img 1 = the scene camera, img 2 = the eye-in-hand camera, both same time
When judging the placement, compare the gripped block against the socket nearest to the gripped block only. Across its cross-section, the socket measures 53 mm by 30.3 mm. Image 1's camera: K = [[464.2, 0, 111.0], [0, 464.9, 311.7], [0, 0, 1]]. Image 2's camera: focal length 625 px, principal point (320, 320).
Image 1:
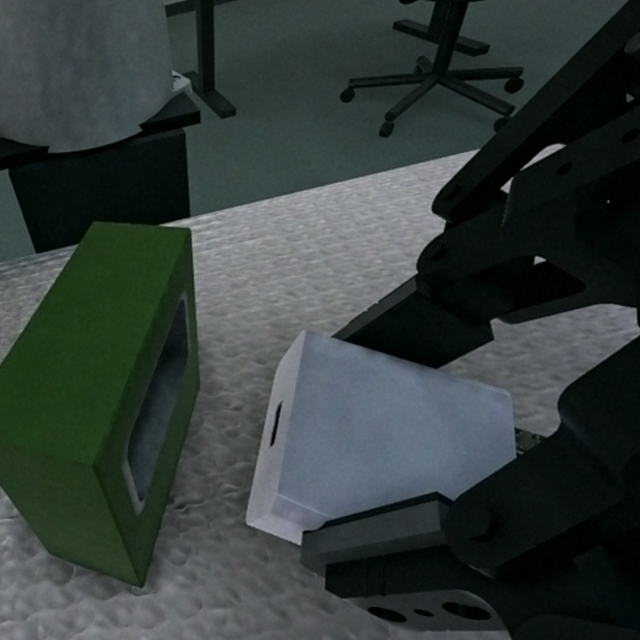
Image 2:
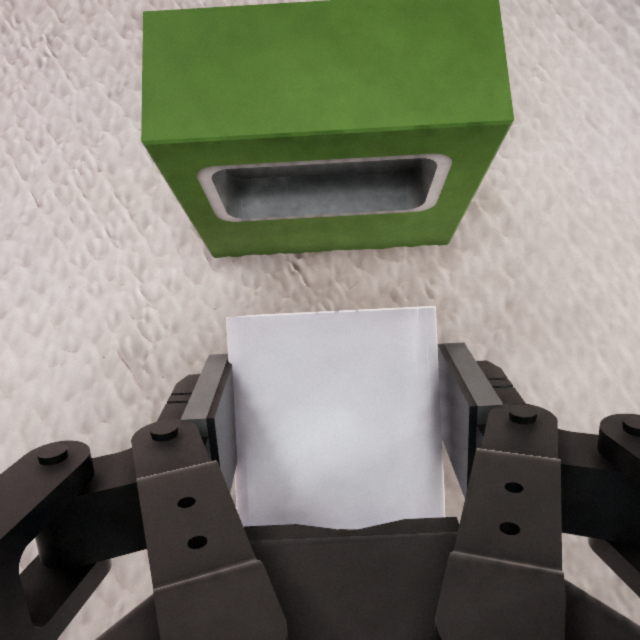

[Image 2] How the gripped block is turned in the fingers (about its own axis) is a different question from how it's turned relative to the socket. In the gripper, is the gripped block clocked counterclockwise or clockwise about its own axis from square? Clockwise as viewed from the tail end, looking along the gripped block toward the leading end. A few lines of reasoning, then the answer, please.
Across its leading end, its midline runs from (238, 316) to (435, 306)
Square in the fingers, that would run from (234, 316) to (434, 306)
So it's rolled about 10° counterclockwise
Answer: counterclockwise
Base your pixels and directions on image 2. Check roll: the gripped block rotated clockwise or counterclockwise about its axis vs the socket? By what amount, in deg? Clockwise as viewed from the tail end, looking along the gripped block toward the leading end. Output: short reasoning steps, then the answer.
Across its leading end, its midline runs from (238, 316) to (435, 306)
Matched to the socket, that would run from (234, 316) to (434, 306)
So it's rolled about 10° counterclockwise
Answer: counterclockwise, 10°
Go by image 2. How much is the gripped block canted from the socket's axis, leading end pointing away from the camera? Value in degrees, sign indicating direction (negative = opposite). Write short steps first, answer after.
If it were straight, the gripped block would be seen about 77° from end-on
It's seen about 91° from end-on
Its tail end leans 91 - 77 = 14° farther from the camera, so its leading end points closer to the camera
Answer: -14
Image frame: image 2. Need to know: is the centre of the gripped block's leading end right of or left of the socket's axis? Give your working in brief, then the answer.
Leading end at (334, 311), socket at (325, 191)
Gap along the axis ≈ 30.1 mm
Pushed straight in, it lands at (327, 197)
Its miss has a component of 2.5 px right
Scale that way ≈ 3.94 px/mm
Offset = 2.5 / 3.94 = 0.6 mm
Answer: right
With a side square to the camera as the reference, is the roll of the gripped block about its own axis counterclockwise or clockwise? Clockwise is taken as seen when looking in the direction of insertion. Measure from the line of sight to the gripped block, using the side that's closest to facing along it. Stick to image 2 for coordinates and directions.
counterclockwise
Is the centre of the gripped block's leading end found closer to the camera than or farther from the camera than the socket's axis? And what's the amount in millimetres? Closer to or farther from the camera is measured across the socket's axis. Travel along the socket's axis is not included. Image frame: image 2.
farther, 4.1 mm
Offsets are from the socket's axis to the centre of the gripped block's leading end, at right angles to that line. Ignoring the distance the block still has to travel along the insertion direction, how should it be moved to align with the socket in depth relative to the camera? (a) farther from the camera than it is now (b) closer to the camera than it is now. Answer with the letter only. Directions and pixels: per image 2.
b
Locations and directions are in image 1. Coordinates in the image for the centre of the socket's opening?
(163, 394)
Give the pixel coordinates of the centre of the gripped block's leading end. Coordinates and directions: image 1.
(275, 424)
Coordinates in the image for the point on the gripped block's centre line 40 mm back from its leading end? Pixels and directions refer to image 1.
(437, 479)
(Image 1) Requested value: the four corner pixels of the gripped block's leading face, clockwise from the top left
(307, 323), (273, 510), (243, 526), (277, 365)
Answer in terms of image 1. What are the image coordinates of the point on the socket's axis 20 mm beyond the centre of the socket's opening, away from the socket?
(236, 409)
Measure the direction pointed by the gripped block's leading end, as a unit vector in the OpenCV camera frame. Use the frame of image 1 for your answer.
[-0.94, -0.30, 0.19]
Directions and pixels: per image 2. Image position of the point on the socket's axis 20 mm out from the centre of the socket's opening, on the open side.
(329, 267)
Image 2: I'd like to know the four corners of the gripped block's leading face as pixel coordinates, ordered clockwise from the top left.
(220, 317), (254, 314), (435, 305), (434, 307)
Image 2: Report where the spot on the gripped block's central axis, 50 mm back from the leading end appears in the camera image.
(344, 512)
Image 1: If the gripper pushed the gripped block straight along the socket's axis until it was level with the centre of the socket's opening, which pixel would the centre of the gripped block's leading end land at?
(165, 401)
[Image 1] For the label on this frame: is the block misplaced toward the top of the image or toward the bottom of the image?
Bottom
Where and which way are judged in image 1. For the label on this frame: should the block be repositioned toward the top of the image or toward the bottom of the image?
Top
